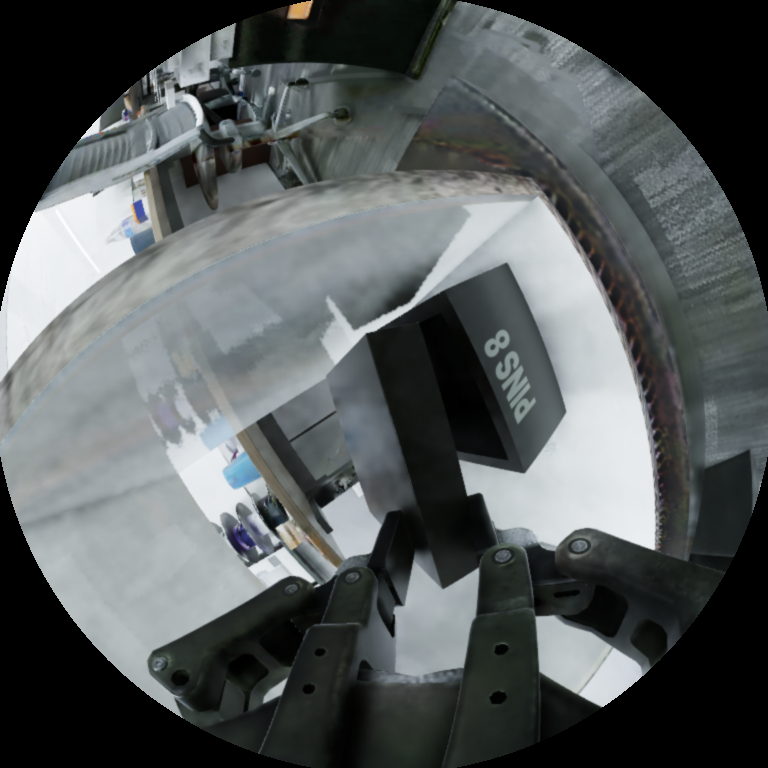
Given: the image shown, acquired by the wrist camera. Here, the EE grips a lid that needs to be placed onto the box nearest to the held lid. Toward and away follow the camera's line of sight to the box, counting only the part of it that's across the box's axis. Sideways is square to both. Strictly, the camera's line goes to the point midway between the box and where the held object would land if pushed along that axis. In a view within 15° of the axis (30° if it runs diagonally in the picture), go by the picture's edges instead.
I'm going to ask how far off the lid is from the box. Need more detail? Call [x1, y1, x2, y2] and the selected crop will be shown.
[220, 260, 670, 710]
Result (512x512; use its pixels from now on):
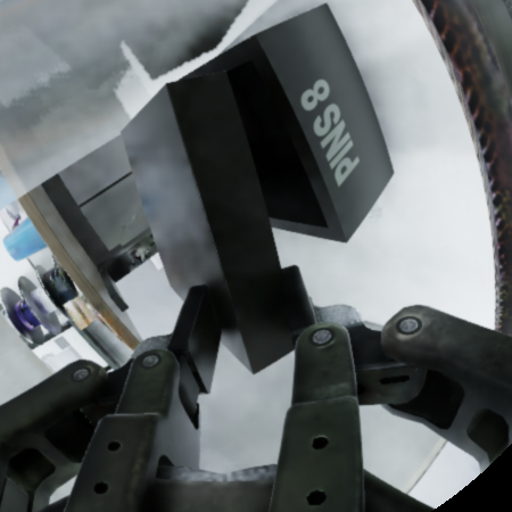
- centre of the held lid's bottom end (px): [207, 212]
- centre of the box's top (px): [240, 156]
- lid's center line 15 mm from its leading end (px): [176, 224]
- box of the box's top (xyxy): [159, 34, 347, 243]
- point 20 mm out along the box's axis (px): [212, 177]
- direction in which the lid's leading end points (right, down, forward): [0.90, -0.27, 0.35]
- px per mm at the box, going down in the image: 1.9
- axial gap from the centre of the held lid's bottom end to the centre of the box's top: 36.0 mm
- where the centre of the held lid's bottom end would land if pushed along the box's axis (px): [260, 168]

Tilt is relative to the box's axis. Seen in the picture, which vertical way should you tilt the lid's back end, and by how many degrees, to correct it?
Down, 16°

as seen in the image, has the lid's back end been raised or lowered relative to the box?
it's been raised.

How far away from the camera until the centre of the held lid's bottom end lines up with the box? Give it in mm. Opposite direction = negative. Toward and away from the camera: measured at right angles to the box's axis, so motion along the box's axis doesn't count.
7.5

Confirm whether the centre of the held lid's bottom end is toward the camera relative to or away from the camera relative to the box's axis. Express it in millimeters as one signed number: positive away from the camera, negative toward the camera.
-7.5
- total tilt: 16°
